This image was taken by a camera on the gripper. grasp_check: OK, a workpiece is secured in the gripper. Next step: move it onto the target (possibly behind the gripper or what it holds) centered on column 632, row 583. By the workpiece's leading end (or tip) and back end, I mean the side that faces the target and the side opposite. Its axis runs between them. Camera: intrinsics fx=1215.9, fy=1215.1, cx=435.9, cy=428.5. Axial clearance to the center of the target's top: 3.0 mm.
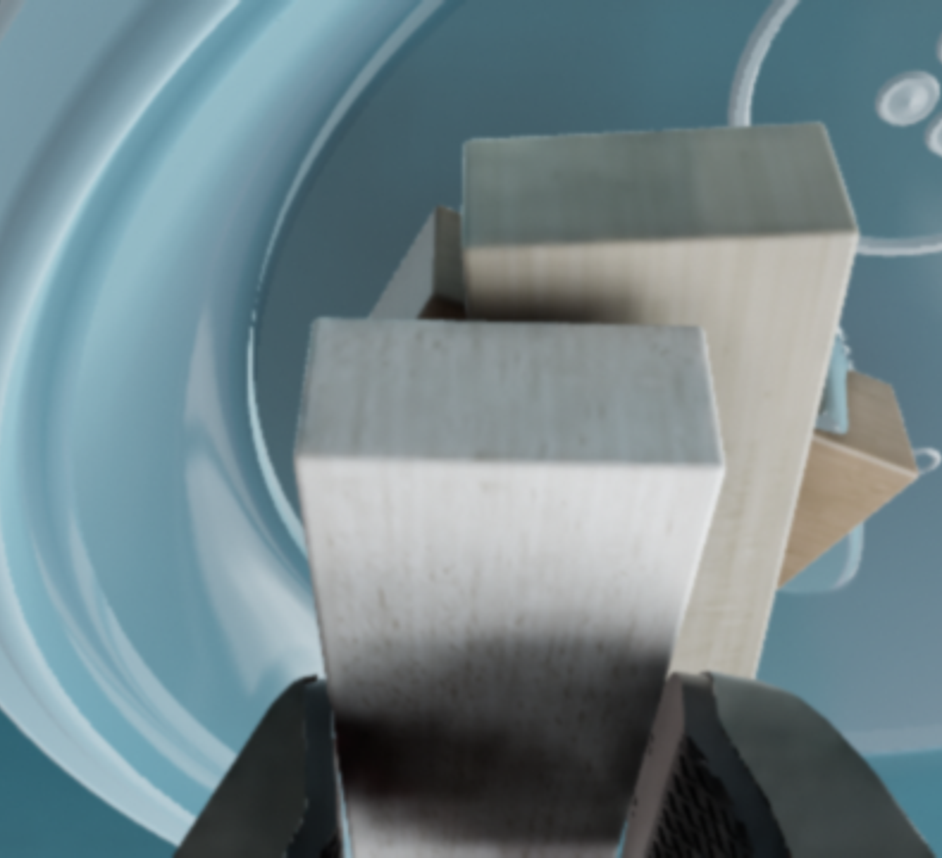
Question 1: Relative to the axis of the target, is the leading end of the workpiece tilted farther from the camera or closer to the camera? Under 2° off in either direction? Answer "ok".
ok
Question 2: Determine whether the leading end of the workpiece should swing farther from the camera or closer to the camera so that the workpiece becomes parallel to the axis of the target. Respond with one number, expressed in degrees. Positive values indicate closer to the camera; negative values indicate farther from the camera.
-1
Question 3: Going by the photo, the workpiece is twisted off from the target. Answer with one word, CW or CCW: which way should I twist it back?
CCW
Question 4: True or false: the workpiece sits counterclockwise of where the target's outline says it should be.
False.
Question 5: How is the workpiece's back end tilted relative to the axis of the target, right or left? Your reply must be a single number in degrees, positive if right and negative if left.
-1
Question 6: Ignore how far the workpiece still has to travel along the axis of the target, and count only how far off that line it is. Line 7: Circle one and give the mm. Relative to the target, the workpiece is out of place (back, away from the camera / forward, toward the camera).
Back, away from the camera, 3.0 mm
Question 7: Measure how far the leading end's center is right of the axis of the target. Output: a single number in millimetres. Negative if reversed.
-14.9
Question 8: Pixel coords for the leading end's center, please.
(490, 630)
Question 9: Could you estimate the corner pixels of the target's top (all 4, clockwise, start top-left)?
(456, 251), (865, 233), (735, 778), (500, 781)
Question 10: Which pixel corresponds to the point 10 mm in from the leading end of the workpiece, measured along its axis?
(489, 717)
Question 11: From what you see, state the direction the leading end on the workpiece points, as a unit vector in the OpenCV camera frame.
[0.03, -0.76, 0.65]
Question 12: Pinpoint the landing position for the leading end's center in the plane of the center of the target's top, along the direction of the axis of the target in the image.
(489, 605)
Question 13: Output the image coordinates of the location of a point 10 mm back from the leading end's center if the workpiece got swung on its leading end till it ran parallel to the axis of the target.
(490, 717)
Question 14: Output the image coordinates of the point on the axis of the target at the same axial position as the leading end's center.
(634, 608)
